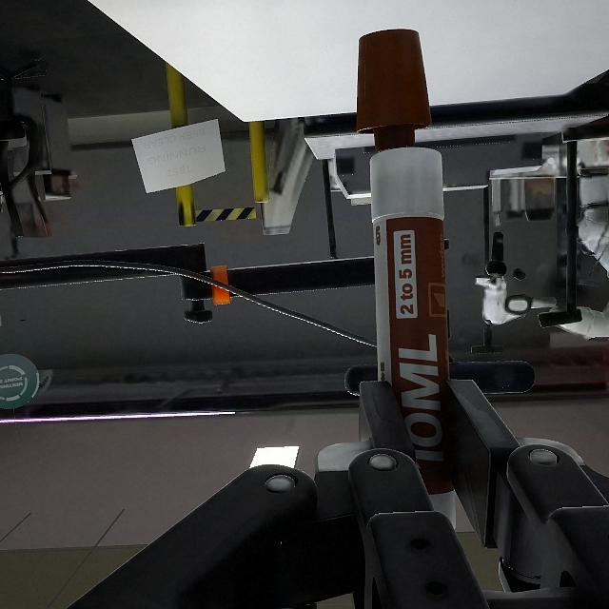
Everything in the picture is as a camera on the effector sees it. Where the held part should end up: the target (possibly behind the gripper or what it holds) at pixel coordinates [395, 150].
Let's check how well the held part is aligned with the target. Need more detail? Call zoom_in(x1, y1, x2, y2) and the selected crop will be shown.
zoom_in(320, 110, 530, 320)
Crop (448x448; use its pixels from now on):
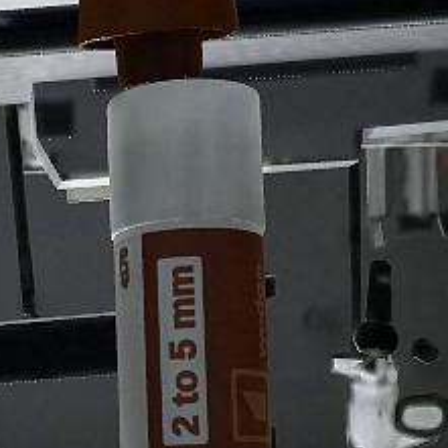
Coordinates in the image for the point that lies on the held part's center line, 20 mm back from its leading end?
x=188, y=269
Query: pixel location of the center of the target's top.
x=160, y=86
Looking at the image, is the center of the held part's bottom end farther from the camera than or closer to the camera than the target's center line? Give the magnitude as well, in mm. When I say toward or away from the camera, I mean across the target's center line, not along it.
Can't tell exactly from this view: probably between 10.0 mm closer and 4.0 mm farther. A closer look or another angle would help.
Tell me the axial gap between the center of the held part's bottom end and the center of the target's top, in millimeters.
2.1
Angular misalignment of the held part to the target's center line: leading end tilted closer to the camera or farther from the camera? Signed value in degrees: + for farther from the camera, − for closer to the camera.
12.9
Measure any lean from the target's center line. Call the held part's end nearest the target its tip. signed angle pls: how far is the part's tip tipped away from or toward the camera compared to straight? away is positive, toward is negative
+12.9°
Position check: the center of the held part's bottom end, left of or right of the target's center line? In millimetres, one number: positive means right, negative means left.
2.5
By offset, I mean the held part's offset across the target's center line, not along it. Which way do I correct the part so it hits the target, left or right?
left
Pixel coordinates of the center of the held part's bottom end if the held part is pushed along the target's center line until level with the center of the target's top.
x=181, y=83
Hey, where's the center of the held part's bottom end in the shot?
x=182, y=101
